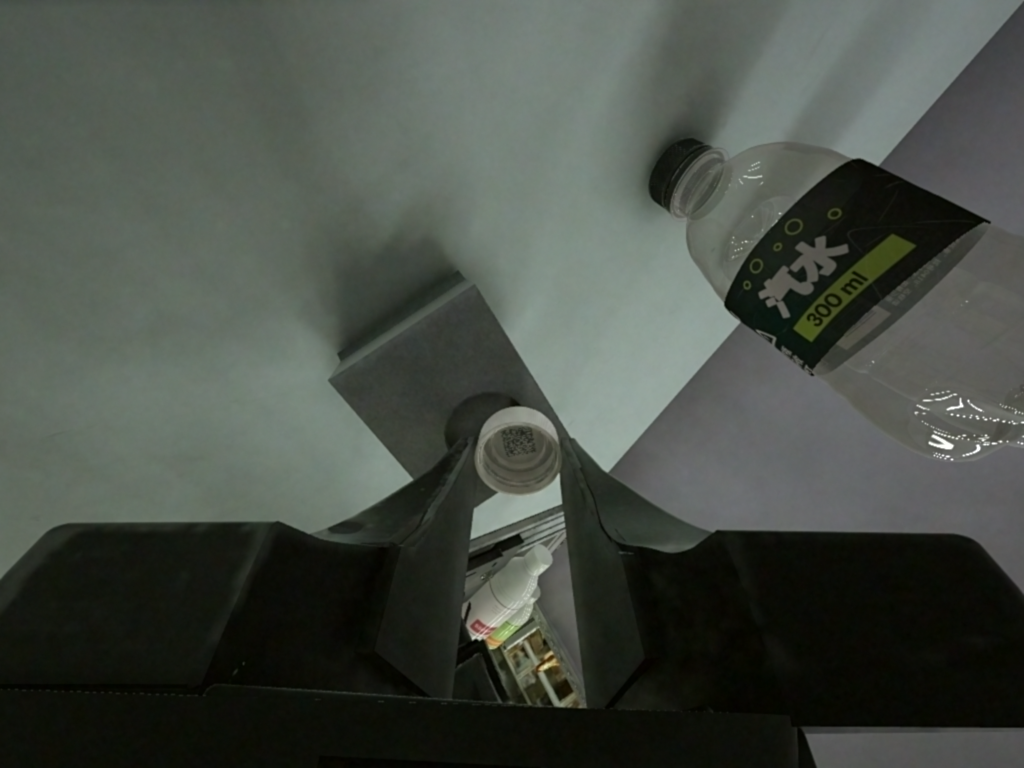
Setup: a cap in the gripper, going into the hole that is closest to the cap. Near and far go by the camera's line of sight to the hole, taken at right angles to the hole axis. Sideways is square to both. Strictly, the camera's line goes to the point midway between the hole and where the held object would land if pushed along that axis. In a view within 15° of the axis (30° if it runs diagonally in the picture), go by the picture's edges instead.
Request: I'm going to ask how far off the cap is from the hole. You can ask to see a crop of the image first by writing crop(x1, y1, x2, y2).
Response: crop(380, 300, 630, 550)
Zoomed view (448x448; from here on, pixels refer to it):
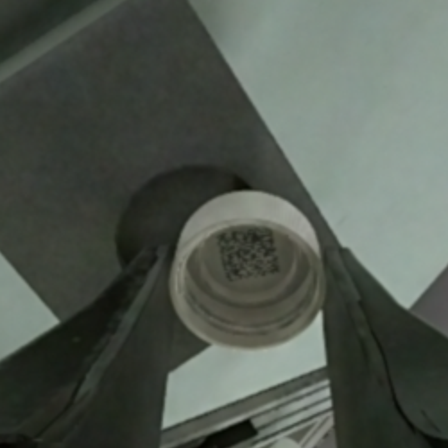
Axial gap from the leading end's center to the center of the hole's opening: 9.2 mm
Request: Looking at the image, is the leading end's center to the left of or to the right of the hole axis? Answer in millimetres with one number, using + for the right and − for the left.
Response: 9.4
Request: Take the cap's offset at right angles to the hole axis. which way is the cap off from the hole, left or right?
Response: right
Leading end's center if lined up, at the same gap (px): [200, 255]
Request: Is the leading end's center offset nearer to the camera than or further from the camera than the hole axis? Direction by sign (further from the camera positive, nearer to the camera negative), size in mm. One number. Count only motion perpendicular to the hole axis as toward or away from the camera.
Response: 4.2
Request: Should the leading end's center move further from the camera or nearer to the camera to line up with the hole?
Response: Nearer
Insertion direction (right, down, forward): [-0.22, -0.30, 0.93]
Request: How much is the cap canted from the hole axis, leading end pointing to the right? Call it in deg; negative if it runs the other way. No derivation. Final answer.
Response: 15
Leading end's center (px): [248, 251]
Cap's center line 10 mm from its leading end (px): [247, 276]
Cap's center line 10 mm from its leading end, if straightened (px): [260, 272]
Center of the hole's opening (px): [193, 237]
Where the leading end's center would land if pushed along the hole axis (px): [238, 233]
